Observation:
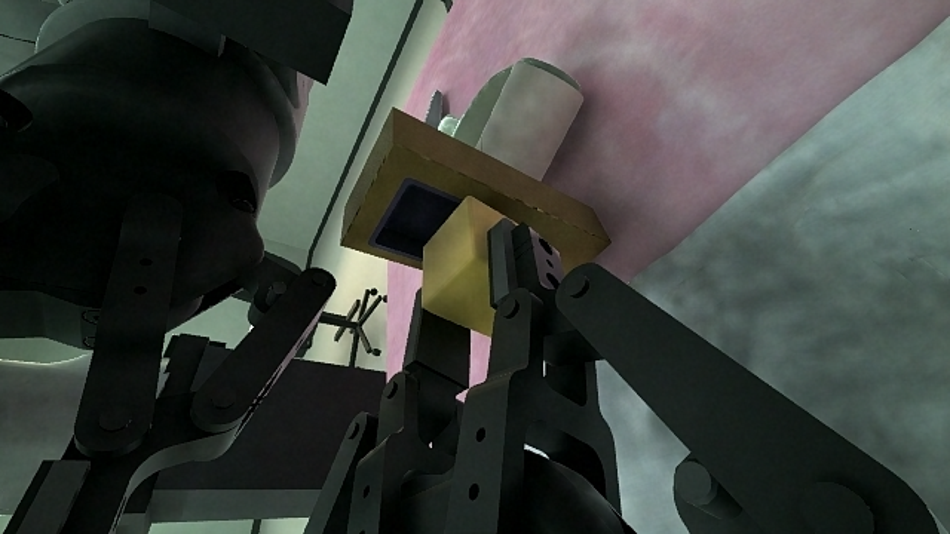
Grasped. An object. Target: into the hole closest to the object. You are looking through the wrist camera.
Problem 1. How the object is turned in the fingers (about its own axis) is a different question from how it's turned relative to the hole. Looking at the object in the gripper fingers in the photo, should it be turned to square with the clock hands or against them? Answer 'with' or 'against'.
with

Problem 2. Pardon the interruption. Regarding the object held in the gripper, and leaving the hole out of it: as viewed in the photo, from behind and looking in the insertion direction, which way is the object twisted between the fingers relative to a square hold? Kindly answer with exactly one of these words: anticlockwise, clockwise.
anticlockwise

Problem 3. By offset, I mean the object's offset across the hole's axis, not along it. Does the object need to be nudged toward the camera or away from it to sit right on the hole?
Toward it

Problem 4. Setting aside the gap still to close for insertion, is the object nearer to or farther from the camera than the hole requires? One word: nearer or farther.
farther

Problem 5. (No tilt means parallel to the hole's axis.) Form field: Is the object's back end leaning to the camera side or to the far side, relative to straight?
The back end leans 4° to the camera side.

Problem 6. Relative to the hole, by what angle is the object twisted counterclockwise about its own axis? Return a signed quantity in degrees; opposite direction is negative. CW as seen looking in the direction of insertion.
-4

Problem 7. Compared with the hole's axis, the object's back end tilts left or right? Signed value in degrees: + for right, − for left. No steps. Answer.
-5

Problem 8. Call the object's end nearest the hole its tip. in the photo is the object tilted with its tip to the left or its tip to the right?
right
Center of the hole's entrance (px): (429, 228)
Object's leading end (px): (477, 239)
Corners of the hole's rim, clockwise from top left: (408, 182), (486, 214), (446, 266), (373, 242)
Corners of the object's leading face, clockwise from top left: (467, 192), (534, 232), (485, 278), (422, 247)
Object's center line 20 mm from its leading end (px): (480, 275)
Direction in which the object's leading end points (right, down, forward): [-0.05, -0.69, 0.72]
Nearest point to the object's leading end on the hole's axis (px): (430, 239)
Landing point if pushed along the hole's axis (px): (475, 229)
